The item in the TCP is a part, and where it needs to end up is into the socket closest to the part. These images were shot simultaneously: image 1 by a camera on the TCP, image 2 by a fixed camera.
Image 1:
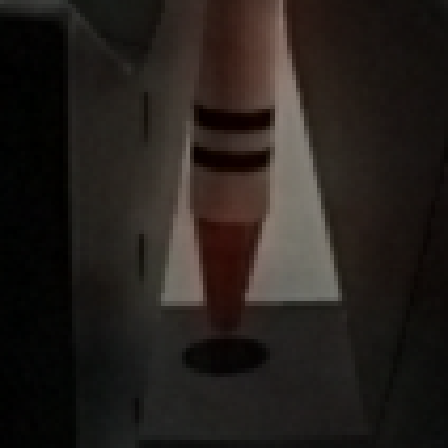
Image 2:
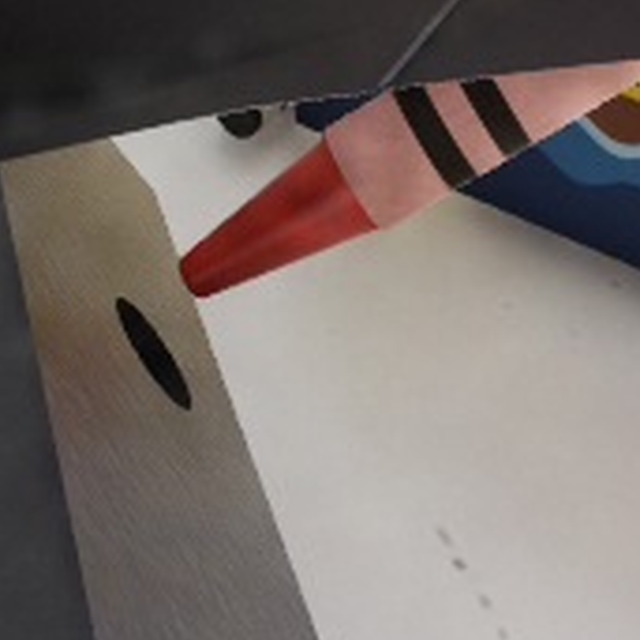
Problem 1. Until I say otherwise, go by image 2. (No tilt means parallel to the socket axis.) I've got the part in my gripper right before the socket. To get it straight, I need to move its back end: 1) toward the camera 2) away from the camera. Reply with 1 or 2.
2

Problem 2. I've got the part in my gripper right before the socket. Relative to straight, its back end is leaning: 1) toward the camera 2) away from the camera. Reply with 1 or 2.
1

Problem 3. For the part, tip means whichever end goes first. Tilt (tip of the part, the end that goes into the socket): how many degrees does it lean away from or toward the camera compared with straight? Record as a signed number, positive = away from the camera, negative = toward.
4.6°

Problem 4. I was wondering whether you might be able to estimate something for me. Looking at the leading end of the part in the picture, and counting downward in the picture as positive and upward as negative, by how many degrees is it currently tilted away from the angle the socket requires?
-2.9°

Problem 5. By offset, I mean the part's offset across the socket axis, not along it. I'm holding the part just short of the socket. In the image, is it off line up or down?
up

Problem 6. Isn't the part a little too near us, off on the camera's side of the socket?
Yes

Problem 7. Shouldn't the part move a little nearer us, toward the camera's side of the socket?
No

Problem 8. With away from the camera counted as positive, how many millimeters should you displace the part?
2.6 mm
